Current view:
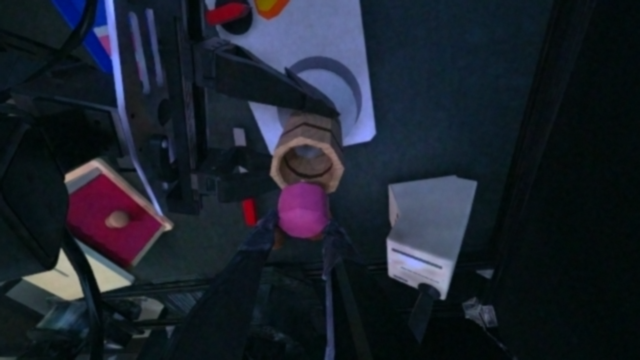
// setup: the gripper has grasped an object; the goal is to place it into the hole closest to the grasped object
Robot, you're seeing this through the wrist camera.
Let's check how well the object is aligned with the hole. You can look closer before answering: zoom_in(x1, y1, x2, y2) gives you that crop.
zoom_in(260, 120, 390, 250)
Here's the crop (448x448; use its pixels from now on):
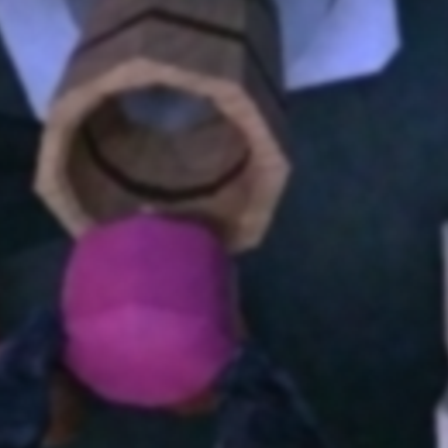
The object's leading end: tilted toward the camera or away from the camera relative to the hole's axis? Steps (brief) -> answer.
If it were straight, the object would be seen about 39° from end-on
It's seen about 54° from end-on
Its rear end leans 54 - 39 = 15° away from the camera, so its leading end points toward the camera
=> Toward
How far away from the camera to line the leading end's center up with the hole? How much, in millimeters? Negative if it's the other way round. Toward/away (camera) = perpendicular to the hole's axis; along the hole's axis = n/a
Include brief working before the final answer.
Leading end at [153, 246], hole at [160, 177]
Gap along the axis ≈ 7.2 mm
Pushed straight in, it lands at [157, 222]
Its miss has a component of 44.5 px away from the camera
Scale that way ≈ 4.6 px/mm
Offset = 44.5 / 4.6 = 9.7 mm
=> -9.7
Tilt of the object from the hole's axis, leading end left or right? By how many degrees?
5° left
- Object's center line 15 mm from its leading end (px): [147, 322]
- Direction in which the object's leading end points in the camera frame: [0.01, -0.78, 0.63]
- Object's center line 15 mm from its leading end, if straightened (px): [142, 305]
